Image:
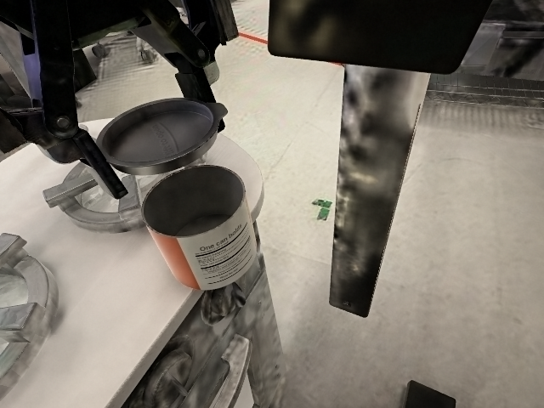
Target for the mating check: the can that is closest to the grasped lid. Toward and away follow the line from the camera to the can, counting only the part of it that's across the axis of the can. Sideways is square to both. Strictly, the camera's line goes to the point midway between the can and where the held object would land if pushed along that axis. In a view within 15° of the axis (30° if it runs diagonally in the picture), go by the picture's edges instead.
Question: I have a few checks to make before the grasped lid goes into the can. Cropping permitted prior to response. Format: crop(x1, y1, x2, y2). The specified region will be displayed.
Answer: crop(30, 70, 250, 290)
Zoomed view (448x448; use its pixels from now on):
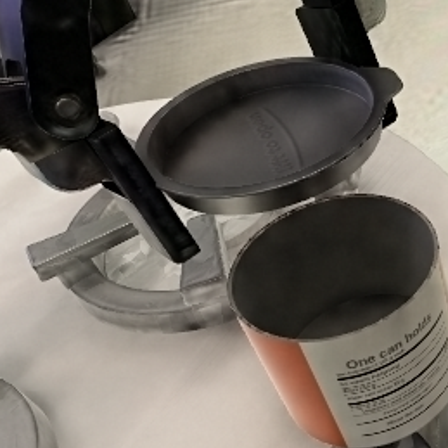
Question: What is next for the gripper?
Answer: Shift the grasped lid 4.3 mm to the right and 10.0 mm toward the viewer. Then guide it straight in.
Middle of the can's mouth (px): (334, 261)
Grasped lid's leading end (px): (272, 143)
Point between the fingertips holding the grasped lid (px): (294, 196)
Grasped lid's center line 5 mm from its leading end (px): (266, 127)
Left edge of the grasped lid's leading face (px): (159, 178)
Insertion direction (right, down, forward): [0.10, 0.71, 0.70]
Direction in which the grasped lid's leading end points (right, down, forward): [0.10, 0.70, 0.71]
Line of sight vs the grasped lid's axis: 60°
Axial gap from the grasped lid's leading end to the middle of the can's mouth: 38.1 mm
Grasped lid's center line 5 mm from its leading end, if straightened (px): (266, 127)
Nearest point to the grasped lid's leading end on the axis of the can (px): (295, 156)
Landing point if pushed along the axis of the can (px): (313, 246)
